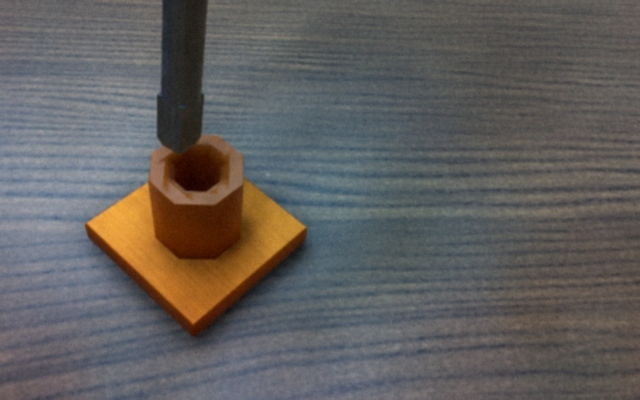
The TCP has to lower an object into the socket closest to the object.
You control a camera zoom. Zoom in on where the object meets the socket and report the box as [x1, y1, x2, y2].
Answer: [60, 40, 320, 300]
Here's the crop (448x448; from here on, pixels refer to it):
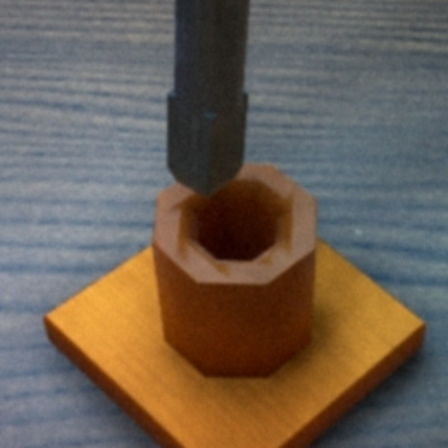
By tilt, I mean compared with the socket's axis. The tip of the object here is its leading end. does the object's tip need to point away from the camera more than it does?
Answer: yes
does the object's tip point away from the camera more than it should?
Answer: no
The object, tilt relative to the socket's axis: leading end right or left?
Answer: left
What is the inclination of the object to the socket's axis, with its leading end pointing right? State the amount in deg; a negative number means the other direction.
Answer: -4
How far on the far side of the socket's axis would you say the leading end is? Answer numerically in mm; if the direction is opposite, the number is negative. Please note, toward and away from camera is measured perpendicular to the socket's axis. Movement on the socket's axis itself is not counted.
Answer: -5.6
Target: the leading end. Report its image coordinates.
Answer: (204, 180)
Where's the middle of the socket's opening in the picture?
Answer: (236, 220)
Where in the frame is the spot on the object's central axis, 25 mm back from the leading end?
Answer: (210, 37)
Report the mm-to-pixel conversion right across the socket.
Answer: 6.2
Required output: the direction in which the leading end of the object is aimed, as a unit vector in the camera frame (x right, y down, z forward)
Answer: [-0.19, 0.69, 0.70]
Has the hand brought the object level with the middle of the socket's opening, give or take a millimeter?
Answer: no
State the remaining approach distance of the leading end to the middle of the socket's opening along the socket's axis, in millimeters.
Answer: 15.8 mm
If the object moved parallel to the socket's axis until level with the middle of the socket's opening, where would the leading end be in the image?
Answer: (209, 247)
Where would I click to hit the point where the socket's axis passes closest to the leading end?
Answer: (234, 152)
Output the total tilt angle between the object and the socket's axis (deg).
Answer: 8°
